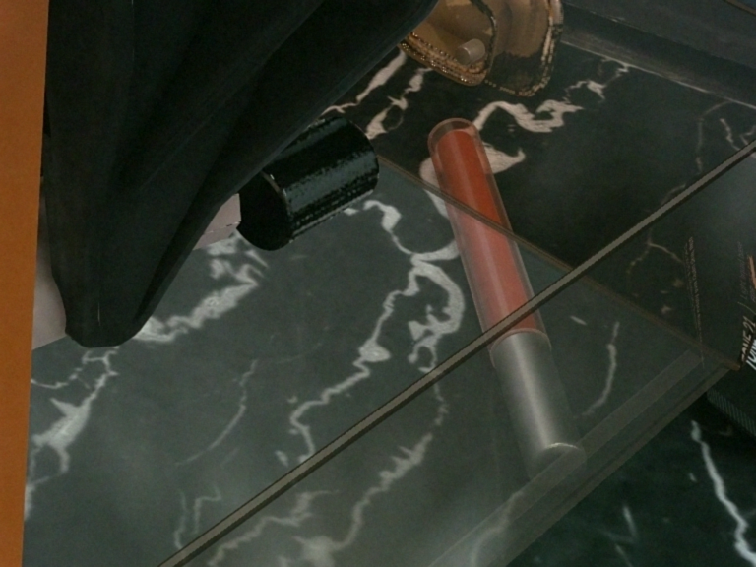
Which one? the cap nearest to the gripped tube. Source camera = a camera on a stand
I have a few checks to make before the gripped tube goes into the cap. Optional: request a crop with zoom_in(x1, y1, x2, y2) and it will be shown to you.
zoom_in(180, 80, 360, 260)
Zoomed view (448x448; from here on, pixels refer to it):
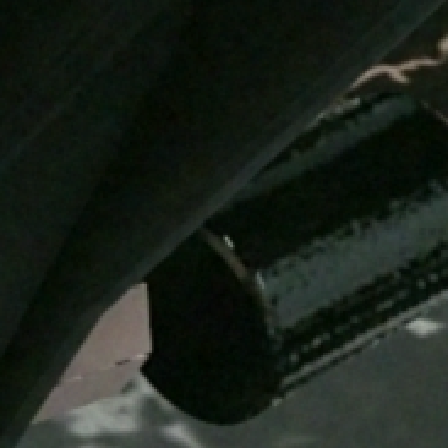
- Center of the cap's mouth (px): (188, 316)
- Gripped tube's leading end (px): (85, 307)
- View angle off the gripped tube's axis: 46°
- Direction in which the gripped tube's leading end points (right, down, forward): [0.62, -0.25, 0.74]
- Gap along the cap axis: 8.0 mm
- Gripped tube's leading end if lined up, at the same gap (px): (110, 359)
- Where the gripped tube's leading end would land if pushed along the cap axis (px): (163, 265)

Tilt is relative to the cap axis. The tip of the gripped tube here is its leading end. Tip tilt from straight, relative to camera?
7° away from the camera.

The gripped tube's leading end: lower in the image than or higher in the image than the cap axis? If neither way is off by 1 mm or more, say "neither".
Higher

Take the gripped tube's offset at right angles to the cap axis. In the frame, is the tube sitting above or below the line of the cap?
Above

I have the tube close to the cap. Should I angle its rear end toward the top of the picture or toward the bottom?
Bottom

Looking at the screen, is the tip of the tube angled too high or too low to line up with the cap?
Too low
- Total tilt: 10°
